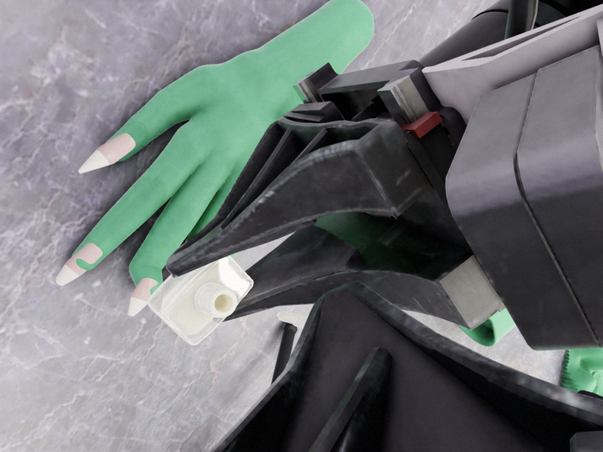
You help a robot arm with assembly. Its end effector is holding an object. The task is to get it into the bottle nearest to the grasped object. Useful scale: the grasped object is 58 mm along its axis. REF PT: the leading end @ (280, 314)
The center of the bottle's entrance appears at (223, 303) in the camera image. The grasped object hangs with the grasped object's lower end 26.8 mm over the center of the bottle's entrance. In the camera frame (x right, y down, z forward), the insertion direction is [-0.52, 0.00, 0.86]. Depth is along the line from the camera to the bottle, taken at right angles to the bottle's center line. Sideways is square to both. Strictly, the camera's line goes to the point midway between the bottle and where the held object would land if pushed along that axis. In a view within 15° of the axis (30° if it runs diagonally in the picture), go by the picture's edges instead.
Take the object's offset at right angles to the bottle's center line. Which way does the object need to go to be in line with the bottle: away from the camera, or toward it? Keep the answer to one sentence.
It needs to go toward the camera.

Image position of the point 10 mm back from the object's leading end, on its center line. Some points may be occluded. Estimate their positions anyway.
(296, 319)

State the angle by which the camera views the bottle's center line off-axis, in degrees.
24°

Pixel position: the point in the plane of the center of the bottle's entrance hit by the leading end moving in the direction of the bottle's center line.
(246, 304)

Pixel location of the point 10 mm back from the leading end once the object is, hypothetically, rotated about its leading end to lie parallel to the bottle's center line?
(295, 319)
